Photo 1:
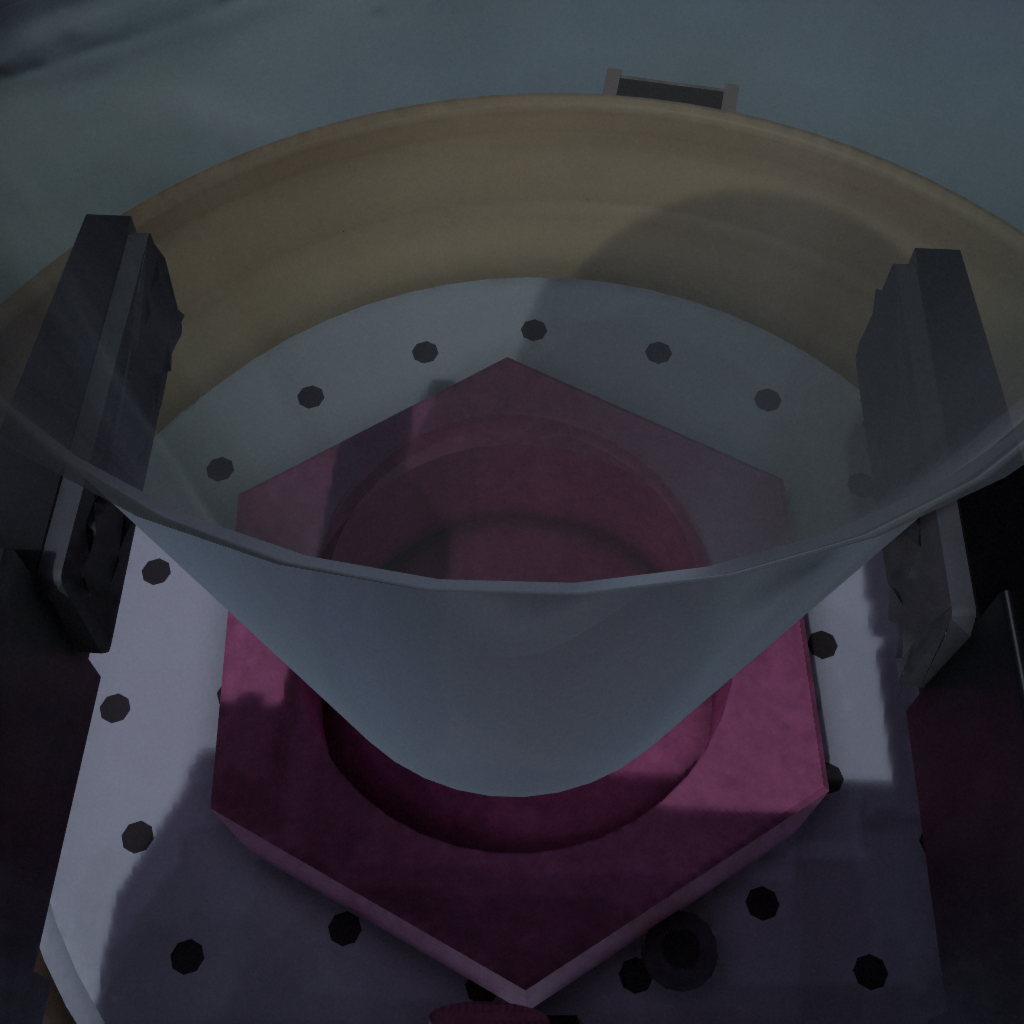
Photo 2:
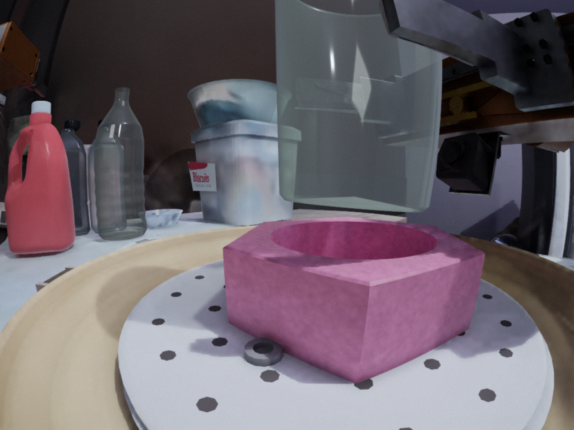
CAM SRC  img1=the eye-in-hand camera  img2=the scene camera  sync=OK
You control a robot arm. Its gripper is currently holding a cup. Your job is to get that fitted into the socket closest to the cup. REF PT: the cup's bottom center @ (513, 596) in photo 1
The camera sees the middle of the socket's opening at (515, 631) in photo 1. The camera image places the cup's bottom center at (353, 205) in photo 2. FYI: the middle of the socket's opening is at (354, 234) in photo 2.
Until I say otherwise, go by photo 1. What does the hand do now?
Tilt the cup's back end 4.2 degrees farther from the camera, pivoting on its bottom. Then push it straight in.
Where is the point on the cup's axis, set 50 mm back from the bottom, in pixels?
(515, 429)
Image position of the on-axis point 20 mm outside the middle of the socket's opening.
(513, 574)
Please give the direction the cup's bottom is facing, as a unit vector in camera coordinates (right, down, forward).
[0.00, 0.40, 0.92]
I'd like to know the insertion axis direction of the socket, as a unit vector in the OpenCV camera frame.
[0.01, 0.47, 0.88]
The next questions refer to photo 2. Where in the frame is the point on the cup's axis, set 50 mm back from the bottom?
(359, 78)
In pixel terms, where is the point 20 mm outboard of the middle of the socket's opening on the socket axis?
(355, 182)
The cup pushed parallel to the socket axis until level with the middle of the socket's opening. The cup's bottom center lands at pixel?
(352, 234)
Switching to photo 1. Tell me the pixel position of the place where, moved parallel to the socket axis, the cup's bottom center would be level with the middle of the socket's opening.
(514, 627)
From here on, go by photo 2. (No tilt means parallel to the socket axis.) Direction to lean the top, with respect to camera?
Toward the camera.
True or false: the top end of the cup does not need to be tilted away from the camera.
True
